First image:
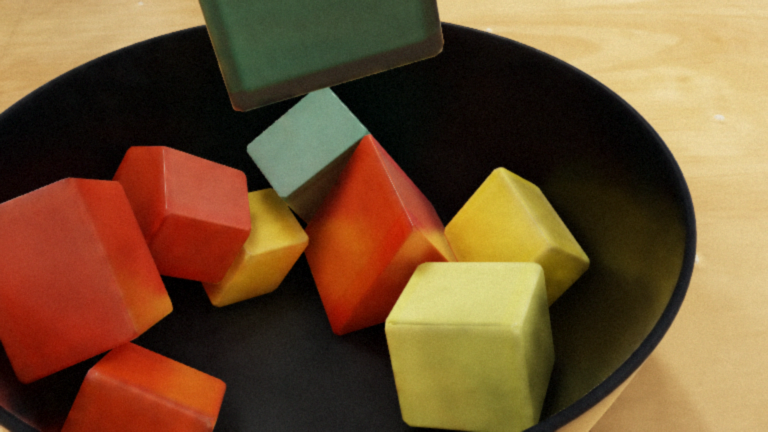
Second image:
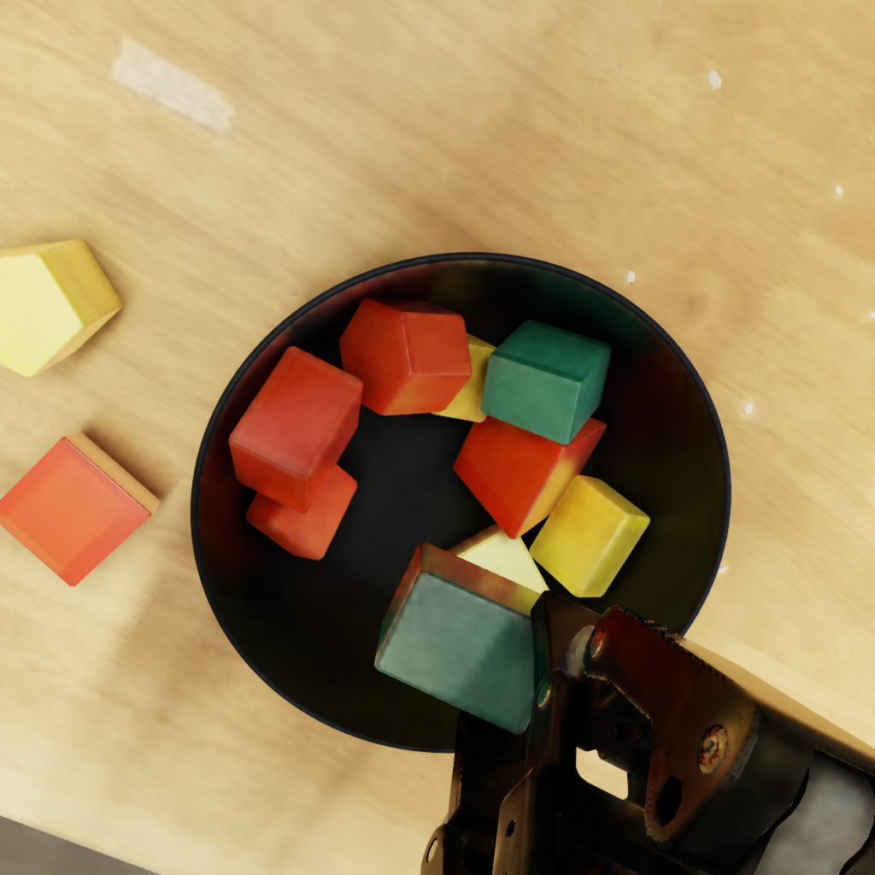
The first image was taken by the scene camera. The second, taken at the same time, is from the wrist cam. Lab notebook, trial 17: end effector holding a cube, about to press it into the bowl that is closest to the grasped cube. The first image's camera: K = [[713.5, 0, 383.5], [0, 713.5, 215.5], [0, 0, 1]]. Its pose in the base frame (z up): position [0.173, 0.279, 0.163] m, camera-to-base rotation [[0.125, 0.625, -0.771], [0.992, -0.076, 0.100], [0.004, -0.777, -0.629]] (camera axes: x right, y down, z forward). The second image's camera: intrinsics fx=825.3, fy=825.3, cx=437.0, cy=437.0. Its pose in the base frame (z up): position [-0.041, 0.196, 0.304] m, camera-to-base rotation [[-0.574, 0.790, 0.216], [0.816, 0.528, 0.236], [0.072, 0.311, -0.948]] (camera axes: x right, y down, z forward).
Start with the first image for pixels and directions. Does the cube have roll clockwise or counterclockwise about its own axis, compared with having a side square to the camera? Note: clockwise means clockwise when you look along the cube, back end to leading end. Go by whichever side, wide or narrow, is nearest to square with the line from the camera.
counterclockwise
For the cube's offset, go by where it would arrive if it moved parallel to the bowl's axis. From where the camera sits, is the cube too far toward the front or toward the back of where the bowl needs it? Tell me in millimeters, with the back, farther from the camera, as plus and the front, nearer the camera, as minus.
-11.2 mm
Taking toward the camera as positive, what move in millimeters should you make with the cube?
-11.2 mm
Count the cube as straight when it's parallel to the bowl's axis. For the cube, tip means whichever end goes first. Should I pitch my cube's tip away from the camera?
Yes.
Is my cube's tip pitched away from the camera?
No.
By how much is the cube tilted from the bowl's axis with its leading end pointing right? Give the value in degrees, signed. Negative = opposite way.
11
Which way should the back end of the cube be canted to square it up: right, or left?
It should be canted right.
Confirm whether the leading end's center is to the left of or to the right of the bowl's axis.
right
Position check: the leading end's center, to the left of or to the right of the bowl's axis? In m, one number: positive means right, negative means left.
0.0041
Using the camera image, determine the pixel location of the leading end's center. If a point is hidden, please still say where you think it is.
(329,63)
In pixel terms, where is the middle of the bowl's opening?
(315,157)
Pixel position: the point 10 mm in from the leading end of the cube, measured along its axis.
(317,13)
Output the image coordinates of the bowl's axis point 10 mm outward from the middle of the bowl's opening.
(313,121)
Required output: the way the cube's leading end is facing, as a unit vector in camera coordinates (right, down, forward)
[0.20, 0.83, 0.52]
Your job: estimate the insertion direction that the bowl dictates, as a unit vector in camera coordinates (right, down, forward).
[0.00, 0.78, 0.63]
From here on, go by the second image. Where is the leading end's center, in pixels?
(465,609)
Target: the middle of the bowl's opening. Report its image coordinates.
(466,529)
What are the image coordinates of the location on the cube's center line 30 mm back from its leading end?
(470,645)
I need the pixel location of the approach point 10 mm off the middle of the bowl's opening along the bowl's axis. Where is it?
(470,542)
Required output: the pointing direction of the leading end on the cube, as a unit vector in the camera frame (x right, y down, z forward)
[0.00, -0.09, 1.00]
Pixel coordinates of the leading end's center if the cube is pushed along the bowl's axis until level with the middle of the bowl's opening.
(455,562)
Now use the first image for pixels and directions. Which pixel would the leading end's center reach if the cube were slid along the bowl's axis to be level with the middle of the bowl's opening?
(335,184)
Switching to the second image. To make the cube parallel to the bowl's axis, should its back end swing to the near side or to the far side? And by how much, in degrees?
far side, 14 degrees
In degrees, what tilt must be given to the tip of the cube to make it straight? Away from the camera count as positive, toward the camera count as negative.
-14°
